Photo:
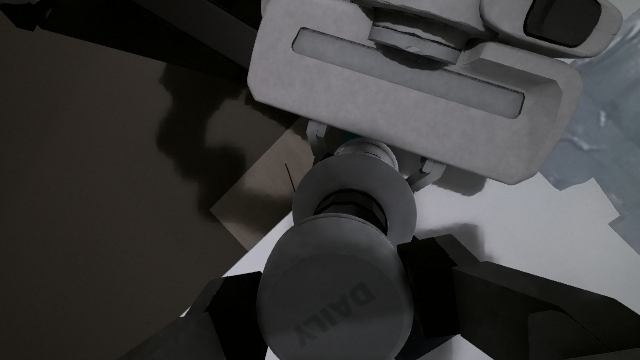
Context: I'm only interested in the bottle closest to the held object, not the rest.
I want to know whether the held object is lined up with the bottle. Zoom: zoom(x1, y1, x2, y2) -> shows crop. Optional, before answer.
zoom(220, 100, 460, 340)
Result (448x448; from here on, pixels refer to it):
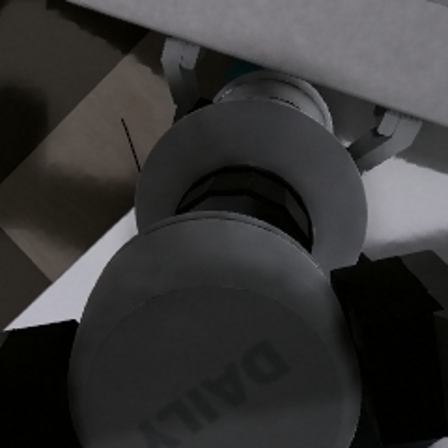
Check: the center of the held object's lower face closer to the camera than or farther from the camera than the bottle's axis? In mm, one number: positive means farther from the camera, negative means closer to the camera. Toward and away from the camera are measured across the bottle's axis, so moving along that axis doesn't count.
-3
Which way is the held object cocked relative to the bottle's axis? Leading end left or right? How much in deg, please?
8° left
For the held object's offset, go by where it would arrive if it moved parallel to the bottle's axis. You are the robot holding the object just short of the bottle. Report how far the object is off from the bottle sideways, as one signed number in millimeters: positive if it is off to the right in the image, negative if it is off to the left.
-1 mm
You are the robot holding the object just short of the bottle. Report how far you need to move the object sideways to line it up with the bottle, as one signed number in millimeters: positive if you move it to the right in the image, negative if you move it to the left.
+1 mm
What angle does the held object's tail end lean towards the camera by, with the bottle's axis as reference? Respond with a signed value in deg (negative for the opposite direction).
4
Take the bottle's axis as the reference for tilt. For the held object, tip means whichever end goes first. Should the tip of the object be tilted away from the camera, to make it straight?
No
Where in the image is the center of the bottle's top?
(234, 261)
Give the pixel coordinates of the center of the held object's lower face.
(211, 329)
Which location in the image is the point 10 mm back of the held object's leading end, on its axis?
(212, 365)
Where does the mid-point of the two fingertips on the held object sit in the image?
(210, 328)
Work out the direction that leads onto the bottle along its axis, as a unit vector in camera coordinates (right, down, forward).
[0.19, -0.21, 0.96]
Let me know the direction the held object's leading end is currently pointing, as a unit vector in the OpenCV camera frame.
[0.04, -0.17, 0.98]
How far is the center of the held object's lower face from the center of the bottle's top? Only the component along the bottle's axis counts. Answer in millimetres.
34 mm
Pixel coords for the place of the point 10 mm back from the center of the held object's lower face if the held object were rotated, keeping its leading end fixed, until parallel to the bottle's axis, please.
(201, 367)
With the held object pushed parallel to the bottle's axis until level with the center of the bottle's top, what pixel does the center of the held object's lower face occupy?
(234, 247)
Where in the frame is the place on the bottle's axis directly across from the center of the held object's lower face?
(212, 347)
